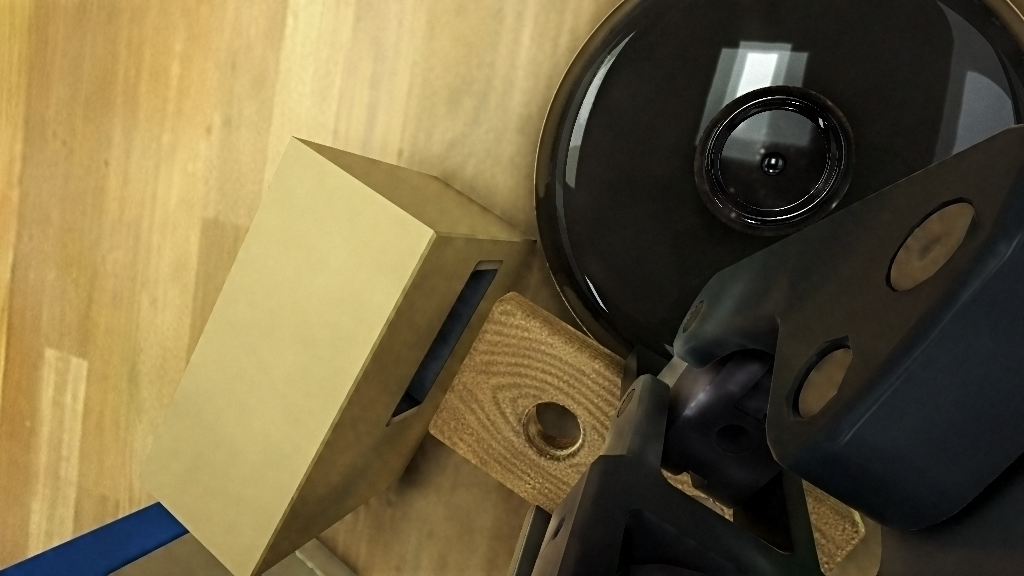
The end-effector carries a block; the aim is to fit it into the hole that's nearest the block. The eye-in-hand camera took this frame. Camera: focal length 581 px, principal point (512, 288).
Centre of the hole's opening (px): (445, 342)
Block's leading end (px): (467, 360)
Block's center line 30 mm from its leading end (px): (572, 429)
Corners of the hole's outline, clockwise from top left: (474, 270), (498, 268), (420, 404), (390, 419)
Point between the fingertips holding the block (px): (619, 451)
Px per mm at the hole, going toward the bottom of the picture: 3.8
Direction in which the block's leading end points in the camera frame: [-0.84, -0.52, 0.17]
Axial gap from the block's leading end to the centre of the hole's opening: 10.8 mm
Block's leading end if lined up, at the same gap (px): (477, 365)
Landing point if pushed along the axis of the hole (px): (433, 335)
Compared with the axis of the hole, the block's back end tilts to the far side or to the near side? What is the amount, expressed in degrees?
Far side, 5°
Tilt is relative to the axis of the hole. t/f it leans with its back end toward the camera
false
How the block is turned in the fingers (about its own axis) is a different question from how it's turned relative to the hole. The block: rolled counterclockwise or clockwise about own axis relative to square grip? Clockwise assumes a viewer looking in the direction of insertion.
Counterclockwise
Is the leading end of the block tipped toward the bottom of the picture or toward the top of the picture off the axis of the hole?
Down
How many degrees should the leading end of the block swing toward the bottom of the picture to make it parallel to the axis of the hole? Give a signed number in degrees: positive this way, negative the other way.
-3
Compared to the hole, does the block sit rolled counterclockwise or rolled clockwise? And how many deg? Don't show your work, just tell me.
Counterclockwise, 6°
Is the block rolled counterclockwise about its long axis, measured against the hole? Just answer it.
Yes
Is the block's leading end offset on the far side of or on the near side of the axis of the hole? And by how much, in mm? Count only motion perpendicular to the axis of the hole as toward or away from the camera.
Near side, 11.2 mm
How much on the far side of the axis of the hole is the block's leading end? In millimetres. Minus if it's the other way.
-11.2
